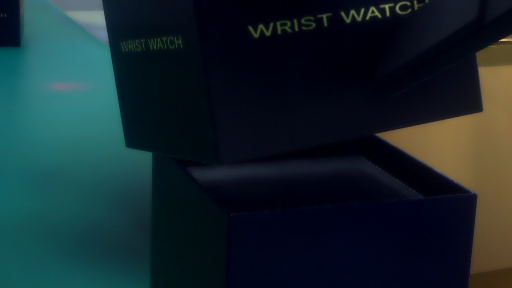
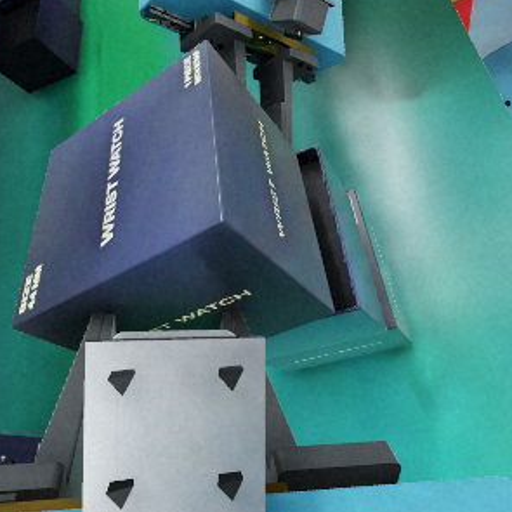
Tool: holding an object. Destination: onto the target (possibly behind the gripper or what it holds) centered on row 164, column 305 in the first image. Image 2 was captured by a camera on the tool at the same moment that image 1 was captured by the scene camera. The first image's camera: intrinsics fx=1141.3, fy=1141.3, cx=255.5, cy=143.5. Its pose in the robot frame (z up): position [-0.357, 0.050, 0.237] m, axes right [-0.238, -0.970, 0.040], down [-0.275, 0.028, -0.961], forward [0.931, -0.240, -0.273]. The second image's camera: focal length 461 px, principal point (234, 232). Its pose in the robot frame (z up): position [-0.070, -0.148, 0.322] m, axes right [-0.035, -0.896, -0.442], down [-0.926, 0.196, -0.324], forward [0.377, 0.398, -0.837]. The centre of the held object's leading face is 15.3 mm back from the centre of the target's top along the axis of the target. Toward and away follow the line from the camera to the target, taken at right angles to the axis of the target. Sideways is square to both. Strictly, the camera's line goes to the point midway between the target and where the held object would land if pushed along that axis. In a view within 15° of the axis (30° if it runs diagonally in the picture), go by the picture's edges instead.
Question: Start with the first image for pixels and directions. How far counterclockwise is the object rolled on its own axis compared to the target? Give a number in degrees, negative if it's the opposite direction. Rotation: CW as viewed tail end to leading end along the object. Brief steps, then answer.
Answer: Across its leading end, its midline runs from (166, 156) to (409, 108)
Matched to the target, that would run from (164, 155) to (413, 108)
So it's rolled about 4° counterclockwise
Answer: +4

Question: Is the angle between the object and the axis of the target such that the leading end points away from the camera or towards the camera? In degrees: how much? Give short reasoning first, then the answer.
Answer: If it were straight, the object would be seen about 75° from end-on
It's seen about 83° from end-on
Its tail end leans 83 - 75 = 8° away from the camera, so its leading end points towards the camera
Answer: Towards, 8°

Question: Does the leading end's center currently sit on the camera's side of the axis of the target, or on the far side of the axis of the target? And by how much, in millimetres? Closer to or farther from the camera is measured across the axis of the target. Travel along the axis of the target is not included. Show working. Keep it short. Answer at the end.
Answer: The first image: leading end at (293, 131), target at (305, 164)
The second image: leading end at (226, 259), target at (254, 246)
Let g be the gap along the axis, d the offset away from the first image's camera, and s the offset to the right in the first image
s ≈ -4.7 mm
In the first image it looks 11.2 mm out along the axis: 0.96 g + 0.29 d = 11.2
In the second image it looks 12.7 mm across the axis (down is positive): -0.89 d - 0.45 s = 12.7
Solving: g = 15.3 mm, d = -11.9 mm
Answer: Camera's side, 11.9 mm

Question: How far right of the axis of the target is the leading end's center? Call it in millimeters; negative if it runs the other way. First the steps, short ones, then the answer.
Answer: Leading end at (293, 131), target at (305, 164)
Gap along the axis ≈ 15.3 mm
Pushed straight on, it lands at (291, 173)
Its miss has a component of 13.7 px left
Scale that way ≈ 2.88 px/mm
Offset = 13.7 / 2.88 = 4.8 mm
Answer: -4.8
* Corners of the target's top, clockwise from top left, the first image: (150, 138), (364, 125), (480, 194), (228, 216)
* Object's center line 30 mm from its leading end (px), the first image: (281, 43)
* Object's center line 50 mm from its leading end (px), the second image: (155, 206)
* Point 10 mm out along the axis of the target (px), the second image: (245, 240)
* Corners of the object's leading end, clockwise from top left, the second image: (155, 223), (295, 148), (335, 313), (152, 380)
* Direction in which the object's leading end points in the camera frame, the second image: [0.56, 0.46, 0.68]
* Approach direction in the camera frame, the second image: [0.44, 0.32, 0.84]
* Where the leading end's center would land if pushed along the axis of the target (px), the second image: (240, 267)

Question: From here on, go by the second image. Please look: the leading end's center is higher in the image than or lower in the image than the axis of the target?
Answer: Lower
